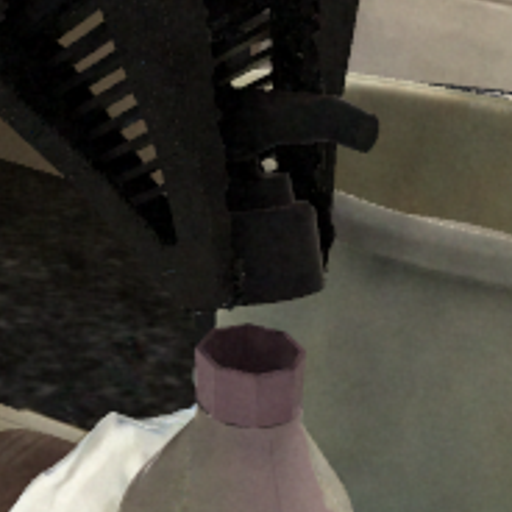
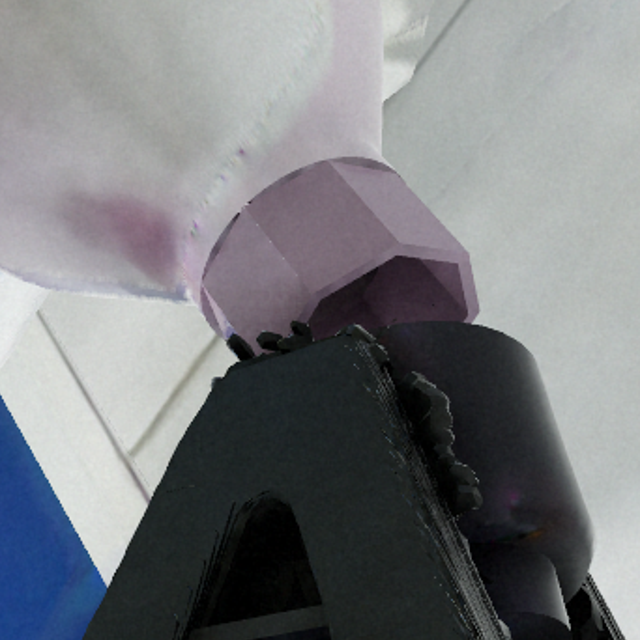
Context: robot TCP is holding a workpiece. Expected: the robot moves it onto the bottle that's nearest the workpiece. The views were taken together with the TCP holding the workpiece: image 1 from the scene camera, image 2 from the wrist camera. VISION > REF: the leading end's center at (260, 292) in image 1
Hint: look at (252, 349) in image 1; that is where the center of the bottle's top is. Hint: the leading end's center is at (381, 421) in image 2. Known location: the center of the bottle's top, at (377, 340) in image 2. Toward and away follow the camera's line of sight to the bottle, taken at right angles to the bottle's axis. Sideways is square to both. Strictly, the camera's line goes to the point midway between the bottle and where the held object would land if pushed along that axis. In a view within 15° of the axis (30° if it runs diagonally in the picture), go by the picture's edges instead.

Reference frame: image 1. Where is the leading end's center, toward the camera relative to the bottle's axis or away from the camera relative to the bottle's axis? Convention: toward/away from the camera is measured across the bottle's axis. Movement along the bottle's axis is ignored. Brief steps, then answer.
Image 1: leading end at (260, 292), bottle at (252, 349)
Image 2: leading end at (381, 421), bottle at (377, 340)
Let g be the gap along the axis, d the offset away from image 1's camera, and s the offset to the right in image 1
s ≈ 1.2 mm
In image 1 it looks 13.2 mm out along the axis: 0.87 g + 0.49 d = 13.2
In image 2 it looks 6.0 mm out along the axis: 0.82 g - 0.38 d - 0.42 s = 6.0
Solving: g = 11.2 mm, d = 7.1 mm
Answer: Away

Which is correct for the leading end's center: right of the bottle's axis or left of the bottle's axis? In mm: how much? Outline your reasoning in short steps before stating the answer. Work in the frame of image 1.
Leading end at (260, 292), bottle at (252, 349)
Gap along the axis ≈ 11.2 mm
Pushed straight on, it lands at (258, 335)
Its miss has a component of 5.2 px right
Scale that way ≈ 4.28 px/mm
Offset = 5.2 / 4.28 = 1.2 mm
Answer: Right, 1.2 mm

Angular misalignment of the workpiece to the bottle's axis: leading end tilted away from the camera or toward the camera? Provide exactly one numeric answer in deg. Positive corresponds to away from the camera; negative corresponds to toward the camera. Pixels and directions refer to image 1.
-14
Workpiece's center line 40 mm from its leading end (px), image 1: (229, 99)
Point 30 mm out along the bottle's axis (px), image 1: (257, 223)
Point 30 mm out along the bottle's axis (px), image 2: (553, 560)
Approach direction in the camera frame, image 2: [-0.50, -0.58, 0.65]
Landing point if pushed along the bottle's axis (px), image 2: (321, 343)
